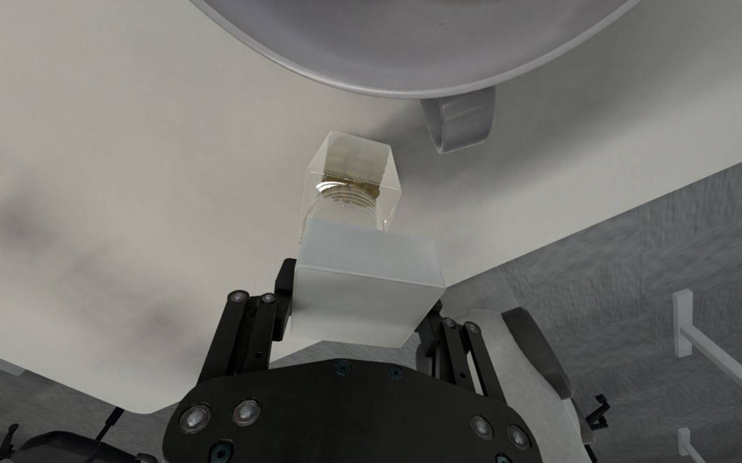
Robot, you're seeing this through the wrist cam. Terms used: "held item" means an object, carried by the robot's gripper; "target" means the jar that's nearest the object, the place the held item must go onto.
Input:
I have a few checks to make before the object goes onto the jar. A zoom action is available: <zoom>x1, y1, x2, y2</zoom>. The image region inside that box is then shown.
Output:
<zoom>250, 150, 450, 350</zoom>
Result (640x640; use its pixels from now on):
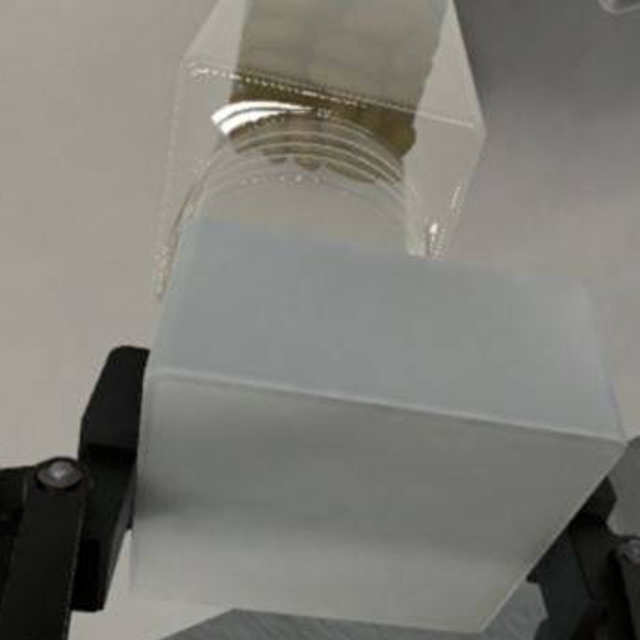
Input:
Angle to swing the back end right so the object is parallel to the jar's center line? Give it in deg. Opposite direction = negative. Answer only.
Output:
-1
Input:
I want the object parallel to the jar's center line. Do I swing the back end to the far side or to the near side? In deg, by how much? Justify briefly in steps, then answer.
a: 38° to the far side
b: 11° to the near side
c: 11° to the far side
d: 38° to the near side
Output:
If it were straight, the object would be seen about 41° from end-on
It's seen about 52° from end-on
Its back end leans 52 - 41 = 11° to the far side, so its leading end points to the near side
So: b
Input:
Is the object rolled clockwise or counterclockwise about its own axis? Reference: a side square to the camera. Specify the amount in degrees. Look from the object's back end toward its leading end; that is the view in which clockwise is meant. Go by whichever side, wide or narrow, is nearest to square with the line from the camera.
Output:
11° clockwise
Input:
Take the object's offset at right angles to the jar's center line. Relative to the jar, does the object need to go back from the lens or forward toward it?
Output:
Forward toward the lens, 2.5 mm.
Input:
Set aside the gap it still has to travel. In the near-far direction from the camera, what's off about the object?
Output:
It's too far from the camera.
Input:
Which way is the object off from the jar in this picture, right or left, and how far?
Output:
Right, 10.7 mm
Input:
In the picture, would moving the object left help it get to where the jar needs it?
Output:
Yes
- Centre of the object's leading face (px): x=353, y=379
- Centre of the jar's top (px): x=297, y=291
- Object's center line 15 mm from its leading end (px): x=350, y=461
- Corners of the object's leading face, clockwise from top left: x=185, y=211, x=597, y=287, x=470, y=496, x=157, y=454
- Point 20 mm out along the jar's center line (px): x=285, y=366
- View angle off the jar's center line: 36°
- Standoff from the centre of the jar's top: 18.8 mm
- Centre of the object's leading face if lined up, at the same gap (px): x=286, y=361
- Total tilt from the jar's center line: 11°
